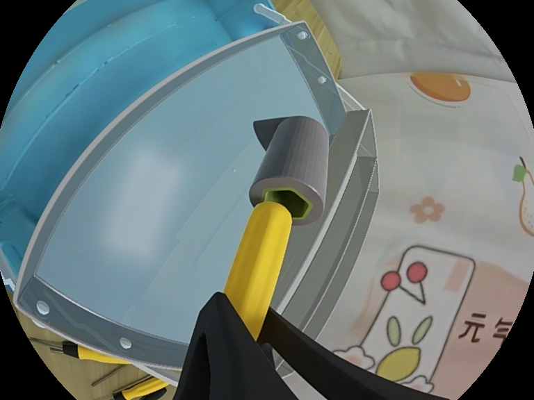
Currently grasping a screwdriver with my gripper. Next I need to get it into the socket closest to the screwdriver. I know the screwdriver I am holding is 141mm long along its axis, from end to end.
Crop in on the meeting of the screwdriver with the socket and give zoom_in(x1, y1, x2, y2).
zoom_in(190, 140, 390, 340)
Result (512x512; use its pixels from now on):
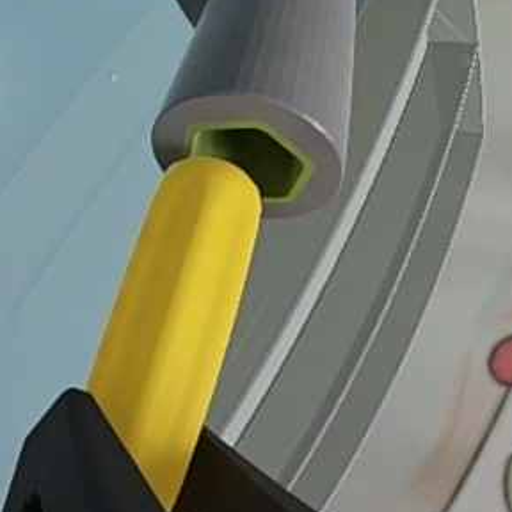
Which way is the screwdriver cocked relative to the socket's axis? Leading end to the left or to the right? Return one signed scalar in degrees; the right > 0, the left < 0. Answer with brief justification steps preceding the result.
Leading end at (217,170)
30 mm back along its center line: (161,348)
If it were straight, that would be at (163,343)
The difference has a component of 1.2 px to the left
At about 7.16 px/mm, that's 1.2 / 7.16 = 0.2 mm
Its rear end leans asin(0.2 / 30) = 0° that way
Answer: 0
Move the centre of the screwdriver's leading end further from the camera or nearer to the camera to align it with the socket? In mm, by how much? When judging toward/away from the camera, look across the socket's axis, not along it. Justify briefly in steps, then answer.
Leading end at (217,170), socket at (244,166)
Gap along the axis ≈ 0.8 mm
Pushed straight in, it lands at (218,166)
Its miss has a component of 7.7 px further from the camera
Scale that way ≈ 3.57 px/mm
Offset = 7.7 / 3.57 = 2.2 mm
Answer: 2.2 mm nearer
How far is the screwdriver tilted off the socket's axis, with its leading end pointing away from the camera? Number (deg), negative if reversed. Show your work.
If it were straight, the screwdriver would be seen about 55° from end-on
It's seen about 63° from end-on
Its rear end leans 63 - 55 = 8° further from the camera, so its leading end points nearer to the camera
Answer: -8
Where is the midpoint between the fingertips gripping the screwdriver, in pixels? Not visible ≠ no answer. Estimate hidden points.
(116,430)
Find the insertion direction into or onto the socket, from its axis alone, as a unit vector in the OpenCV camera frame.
[0.26, -0.76, 0.59]
